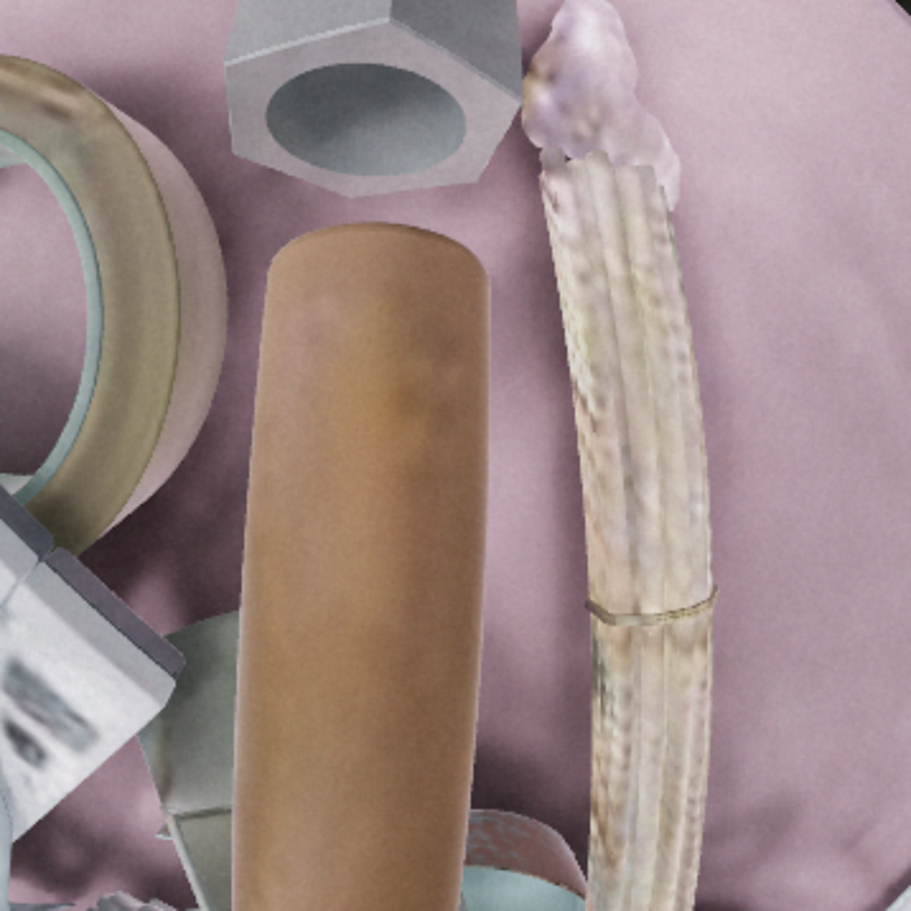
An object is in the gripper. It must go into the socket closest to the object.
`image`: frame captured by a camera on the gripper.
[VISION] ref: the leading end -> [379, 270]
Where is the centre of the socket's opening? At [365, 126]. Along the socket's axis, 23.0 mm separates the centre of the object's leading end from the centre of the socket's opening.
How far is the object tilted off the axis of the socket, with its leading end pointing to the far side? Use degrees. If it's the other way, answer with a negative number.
3

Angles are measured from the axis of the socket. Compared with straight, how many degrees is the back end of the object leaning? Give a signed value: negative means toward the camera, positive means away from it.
-3°

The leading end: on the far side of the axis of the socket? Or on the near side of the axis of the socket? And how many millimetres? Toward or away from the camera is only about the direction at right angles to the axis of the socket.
1.8 mm to the near side

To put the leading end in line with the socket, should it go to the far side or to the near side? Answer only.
Far side

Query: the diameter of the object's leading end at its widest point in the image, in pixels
219

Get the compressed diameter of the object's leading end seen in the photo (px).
96

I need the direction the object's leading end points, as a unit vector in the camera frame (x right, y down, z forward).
[0.05, -0.99, 0.13]

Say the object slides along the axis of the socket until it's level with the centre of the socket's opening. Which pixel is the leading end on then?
[389, 120]
